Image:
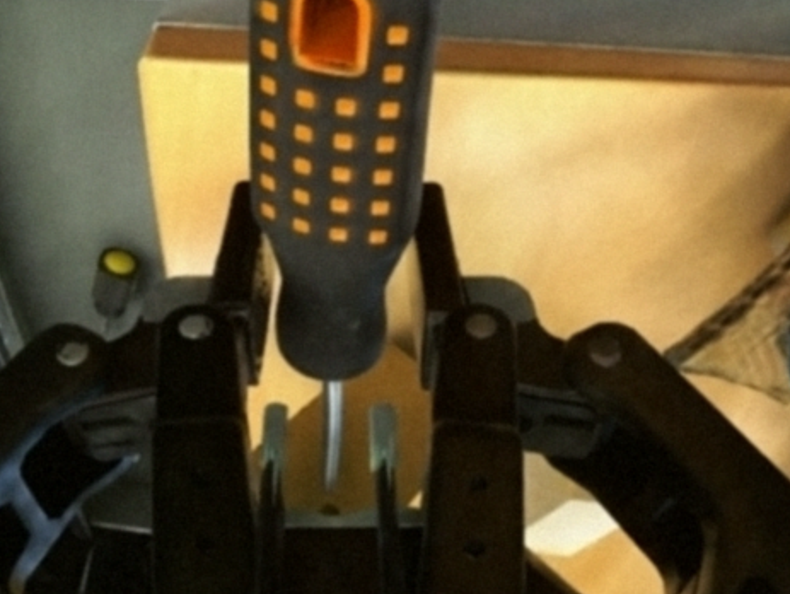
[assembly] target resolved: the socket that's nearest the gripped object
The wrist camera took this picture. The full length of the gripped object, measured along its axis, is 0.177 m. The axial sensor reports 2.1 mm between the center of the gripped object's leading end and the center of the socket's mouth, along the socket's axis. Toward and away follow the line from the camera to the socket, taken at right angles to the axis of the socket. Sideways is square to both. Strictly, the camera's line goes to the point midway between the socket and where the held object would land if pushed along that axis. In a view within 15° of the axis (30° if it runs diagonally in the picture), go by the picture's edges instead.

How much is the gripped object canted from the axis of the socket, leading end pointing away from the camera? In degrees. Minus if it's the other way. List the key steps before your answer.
Leading end at (327, 492)
50 mm back along its center line: (330, 400)
If it were straight, that would be at (402, 409)
The difference has a component of 31.6 px towards the camera
At about 3.08 px/mm, that's 31.6 / 3.08 = 10.3 mm
Its back end leans asin(10.3 / 50) = 12° that way, so its leading end points away from the camera
=> 12
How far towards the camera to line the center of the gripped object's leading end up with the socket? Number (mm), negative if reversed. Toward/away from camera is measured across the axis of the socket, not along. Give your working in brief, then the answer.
Leading end at (327, 492), socket at (329, 513)
Gap along the axis ≈ 2.1 mm
Pushed straight in, it lands at (324, 495)
Its miss has a component of 10.1 px away from the camera
Scale that way ≈ 2.79 px/mm
Offset = 10.1 / 2.79 = 3.6 mm
=> 3.6
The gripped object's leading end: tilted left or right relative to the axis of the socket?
right
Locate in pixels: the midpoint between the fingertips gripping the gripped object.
(339, 213)
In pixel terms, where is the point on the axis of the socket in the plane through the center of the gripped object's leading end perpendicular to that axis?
(332, 510)
